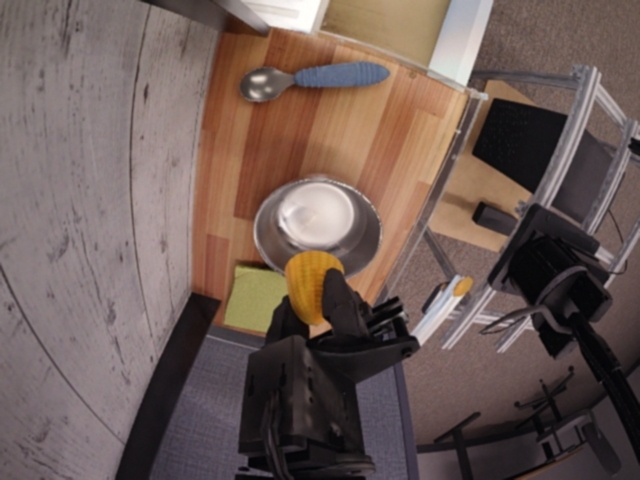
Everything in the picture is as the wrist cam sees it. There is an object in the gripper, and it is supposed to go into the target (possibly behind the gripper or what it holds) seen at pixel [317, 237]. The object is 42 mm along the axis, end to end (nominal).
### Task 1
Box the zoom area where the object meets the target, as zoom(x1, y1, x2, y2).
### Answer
zoom(140, 70, 460, 390)
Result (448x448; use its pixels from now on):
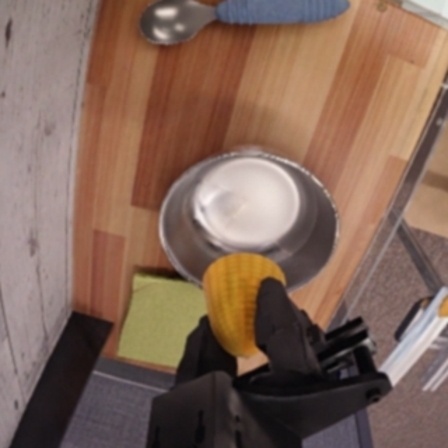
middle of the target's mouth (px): (249, 235)
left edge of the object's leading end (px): (202, 285)
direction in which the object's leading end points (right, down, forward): [-0.02, -0.57, 0.82]
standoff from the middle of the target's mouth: 69.4 mm
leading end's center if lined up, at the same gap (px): (247, 305)
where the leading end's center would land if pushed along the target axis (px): (246, 218)
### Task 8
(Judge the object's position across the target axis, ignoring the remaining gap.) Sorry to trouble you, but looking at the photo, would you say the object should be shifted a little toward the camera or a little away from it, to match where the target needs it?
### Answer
away
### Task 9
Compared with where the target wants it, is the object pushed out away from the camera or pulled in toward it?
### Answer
Pulled in
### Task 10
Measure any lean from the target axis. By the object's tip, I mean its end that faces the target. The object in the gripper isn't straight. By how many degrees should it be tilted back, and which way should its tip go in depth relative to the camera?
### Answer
3°, tip away from the camera
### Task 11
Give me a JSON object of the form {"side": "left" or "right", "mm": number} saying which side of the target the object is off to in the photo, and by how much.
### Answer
{"side": "left", "mm": 2.0}
